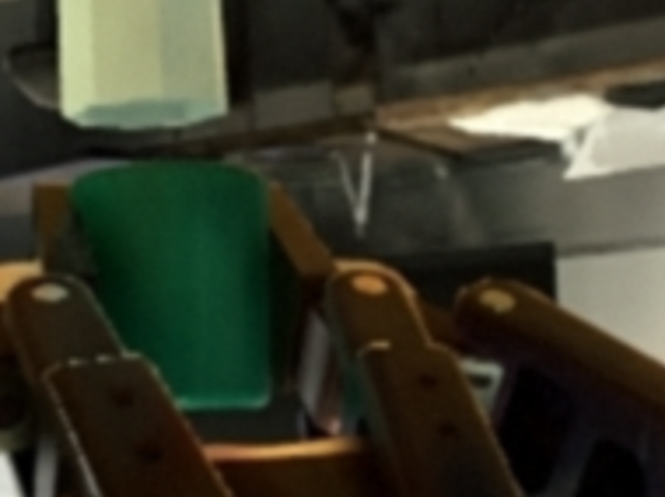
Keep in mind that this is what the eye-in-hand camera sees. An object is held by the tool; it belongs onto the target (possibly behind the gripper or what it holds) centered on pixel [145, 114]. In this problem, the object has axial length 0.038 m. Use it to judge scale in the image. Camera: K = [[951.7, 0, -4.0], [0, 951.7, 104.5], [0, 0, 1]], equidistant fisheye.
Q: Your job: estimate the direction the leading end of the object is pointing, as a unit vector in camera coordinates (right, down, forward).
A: [0.03, -0.95, 0.31]
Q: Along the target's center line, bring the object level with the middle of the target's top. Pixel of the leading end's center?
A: (165, 113)
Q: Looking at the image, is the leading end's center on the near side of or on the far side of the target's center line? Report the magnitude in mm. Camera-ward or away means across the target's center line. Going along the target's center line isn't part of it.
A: Can't tell exactly from this view: probably between 7 mm to the near side and 8 mm to the far side. I'd look again from closer, or from another side.
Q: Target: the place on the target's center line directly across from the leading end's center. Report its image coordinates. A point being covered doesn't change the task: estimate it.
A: (148, 183)
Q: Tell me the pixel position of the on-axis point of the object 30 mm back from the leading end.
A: (169, 358)
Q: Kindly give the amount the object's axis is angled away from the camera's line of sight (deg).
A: 77°
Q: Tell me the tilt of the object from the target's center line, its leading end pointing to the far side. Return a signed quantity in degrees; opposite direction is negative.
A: +7
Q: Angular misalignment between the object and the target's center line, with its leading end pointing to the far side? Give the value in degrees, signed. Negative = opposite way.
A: +7
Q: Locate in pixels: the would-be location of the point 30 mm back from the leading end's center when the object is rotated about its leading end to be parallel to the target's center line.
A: (174, 358)
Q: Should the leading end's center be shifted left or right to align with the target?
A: Left
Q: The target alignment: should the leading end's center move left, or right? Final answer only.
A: Left
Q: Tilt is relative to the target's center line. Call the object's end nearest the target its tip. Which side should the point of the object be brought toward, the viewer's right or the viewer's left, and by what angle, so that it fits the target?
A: The viewer's left, 2°
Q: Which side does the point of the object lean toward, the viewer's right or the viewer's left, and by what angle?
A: The viewer's right, 2°
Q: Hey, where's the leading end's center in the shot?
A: (169, 182)
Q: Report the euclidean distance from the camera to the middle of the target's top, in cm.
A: 16.6 cm
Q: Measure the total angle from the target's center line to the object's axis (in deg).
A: 8°
